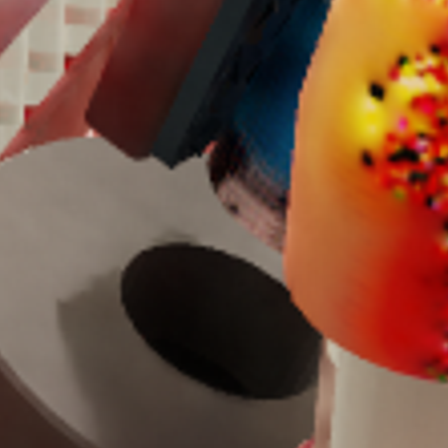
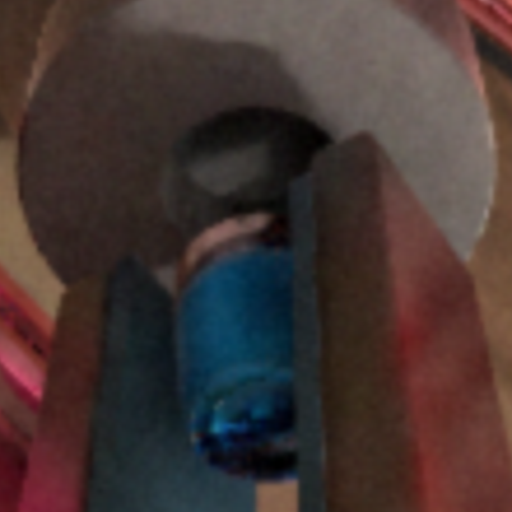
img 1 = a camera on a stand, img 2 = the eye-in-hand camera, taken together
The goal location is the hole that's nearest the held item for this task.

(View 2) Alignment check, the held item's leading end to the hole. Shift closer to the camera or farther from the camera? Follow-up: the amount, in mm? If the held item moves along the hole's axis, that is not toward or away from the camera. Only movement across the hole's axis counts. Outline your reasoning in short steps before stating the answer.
View 2: leading end at (264, 281), hole at (255, 188)
View 1: leading end at (299, 205), hole at (224, 320)
Let g be the gap along the axis, d the offset away from view 2's camera, and s the offset to the right in view 2
s ≈ 0.7 mm
In view 2 it looks 8.4 mm out along the axis: 0.56 g + 0.83 d = 8.4
In view 1 it looks 10.9 mm out along the axis: 0.81 g + 0.4 d + 0.42 s = 10.9
Solving: g = 12.1 mm, d = 1.9 mm
Answer: closer, 1.9 mm

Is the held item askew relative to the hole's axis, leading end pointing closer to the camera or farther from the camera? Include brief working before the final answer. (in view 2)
If it were straight, the held item would be seen about 38° from end-on
It's seen about 41° from end-on
Its tail end leans 41 - 38 = 3° farther from the camera, so its leading end points closer to the camera
Answer: closer

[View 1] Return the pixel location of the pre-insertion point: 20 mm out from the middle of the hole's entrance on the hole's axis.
(324, 137)

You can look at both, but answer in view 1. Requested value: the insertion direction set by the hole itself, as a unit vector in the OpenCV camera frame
[-0.45, 0.67, 0.60]

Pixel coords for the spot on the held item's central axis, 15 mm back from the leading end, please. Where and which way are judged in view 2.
(271, 398)

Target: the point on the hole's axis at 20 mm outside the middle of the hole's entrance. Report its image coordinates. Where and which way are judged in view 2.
(256, 320)

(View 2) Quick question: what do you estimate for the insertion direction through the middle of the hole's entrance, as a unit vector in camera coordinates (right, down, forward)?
[0.00, -0.66, 0.75]

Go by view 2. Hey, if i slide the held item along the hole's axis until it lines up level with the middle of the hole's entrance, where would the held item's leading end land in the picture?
(263, 204)

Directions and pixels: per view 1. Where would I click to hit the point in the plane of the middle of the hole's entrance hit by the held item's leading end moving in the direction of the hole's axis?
(239, 313)

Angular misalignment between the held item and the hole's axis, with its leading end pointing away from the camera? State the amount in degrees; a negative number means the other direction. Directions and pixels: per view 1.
-3

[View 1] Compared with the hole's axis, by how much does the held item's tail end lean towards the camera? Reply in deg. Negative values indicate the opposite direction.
-3
